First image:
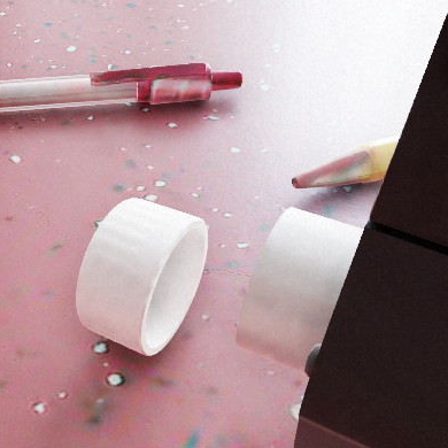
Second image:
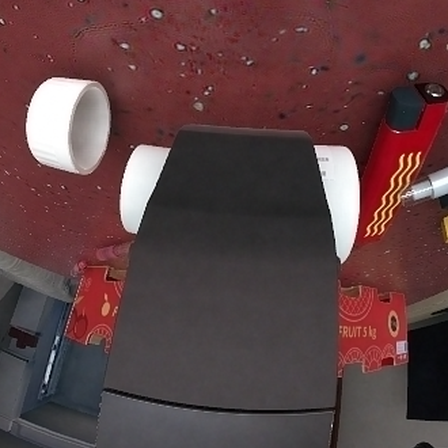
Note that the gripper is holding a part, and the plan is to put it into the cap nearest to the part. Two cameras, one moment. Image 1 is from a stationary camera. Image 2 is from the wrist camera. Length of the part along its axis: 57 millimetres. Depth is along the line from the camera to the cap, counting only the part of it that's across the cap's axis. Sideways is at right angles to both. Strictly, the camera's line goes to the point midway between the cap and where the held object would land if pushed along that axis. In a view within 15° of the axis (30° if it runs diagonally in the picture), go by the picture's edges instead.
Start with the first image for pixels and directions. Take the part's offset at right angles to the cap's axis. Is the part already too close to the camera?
Yes
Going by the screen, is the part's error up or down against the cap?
The error is up on the screen.
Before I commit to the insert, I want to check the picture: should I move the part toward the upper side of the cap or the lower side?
Move it toward the lower side in the picture.
